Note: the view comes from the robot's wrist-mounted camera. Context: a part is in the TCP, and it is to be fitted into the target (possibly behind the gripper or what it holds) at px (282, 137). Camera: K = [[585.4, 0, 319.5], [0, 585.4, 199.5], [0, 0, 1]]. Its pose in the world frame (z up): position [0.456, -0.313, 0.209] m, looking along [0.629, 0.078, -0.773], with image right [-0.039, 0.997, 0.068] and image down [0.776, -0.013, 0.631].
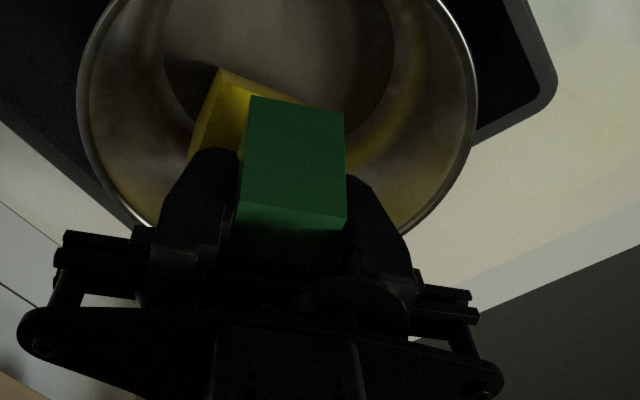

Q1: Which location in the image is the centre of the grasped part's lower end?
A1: [283, 150]
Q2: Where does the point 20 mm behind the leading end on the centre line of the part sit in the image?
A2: [280, 202]
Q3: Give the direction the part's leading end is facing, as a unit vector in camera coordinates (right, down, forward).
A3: [0.00, -0.77, 0.64]
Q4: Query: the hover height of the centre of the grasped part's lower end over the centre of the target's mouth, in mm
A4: 6.6 mm
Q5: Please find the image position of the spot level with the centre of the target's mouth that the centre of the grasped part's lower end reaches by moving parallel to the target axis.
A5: [283, 138]
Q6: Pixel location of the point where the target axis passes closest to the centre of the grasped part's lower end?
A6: [283, 149]
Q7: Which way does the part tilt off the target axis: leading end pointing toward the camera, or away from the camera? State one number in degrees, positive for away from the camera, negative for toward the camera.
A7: -11.3
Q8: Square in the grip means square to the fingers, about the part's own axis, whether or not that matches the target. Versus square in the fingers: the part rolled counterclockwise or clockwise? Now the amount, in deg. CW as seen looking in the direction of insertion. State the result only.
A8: Counterclockwise, 0.5°
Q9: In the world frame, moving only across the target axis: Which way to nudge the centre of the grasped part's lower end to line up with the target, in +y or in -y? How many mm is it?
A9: -y, 0.1 mm
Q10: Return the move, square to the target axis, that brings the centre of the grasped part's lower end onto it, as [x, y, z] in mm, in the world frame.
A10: [-0.4, -0.1, 0.0]
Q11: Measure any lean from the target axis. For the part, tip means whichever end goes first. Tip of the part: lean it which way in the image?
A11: Left
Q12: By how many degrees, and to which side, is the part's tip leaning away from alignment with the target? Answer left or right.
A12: 3.8 degrees, right
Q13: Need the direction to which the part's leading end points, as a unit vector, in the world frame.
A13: [-0.20, 0.06, -0.98]
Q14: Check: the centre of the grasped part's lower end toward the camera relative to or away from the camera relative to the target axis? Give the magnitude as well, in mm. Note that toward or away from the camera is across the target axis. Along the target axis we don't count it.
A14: Away, 0.4 mm
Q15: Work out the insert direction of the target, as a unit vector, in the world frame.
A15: [0.00, 0.00, -1.00]
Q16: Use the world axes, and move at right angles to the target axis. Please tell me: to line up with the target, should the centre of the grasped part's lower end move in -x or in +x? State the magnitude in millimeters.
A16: -x, 0.4 mm
